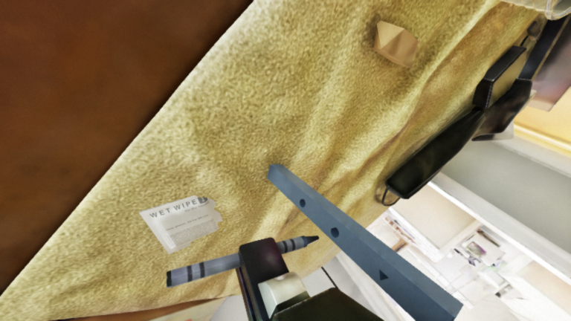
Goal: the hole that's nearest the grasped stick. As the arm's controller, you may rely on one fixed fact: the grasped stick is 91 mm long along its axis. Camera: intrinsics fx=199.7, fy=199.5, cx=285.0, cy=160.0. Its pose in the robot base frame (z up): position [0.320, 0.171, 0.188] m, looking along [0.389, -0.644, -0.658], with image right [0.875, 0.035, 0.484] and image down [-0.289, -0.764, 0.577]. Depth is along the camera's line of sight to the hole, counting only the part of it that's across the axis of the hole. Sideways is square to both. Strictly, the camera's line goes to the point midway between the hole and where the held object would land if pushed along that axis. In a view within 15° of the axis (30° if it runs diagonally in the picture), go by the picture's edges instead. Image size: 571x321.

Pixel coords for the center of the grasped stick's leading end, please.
[318, 237]
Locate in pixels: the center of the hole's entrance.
[334, 232]
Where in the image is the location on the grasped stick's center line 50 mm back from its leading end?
[250, 256]
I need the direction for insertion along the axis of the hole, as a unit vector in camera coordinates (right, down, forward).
[0.79, 0.03, 0.61]
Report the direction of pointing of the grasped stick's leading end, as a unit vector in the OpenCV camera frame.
[0.86, -0.03, 0.50]
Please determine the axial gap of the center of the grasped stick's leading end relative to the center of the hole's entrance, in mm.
18.1 mm
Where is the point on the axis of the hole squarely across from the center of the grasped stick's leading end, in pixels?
[318, 237]
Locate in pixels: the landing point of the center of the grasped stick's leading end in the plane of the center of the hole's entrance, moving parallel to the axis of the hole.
[334, 232]
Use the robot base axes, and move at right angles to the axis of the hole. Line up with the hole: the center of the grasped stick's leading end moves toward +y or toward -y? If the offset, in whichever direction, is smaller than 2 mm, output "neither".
neither
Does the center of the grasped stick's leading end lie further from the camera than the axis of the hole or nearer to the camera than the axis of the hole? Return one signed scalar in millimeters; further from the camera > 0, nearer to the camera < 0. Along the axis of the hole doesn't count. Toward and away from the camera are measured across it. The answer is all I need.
-0.1
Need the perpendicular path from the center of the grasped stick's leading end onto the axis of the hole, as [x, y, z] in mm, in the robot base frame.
[0.0, 0.0, -0.1]
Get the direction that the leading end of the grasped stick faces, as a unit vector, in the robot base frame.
[0.96, -0.27, 0.07]
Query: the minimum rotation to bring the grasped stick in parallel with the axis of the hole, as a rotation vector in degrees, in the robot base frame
[2, 4, -7]
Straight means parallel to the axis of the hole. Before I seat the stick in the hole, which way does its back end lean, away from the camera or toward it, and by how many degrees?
Away from the camera, by 8 degrees.
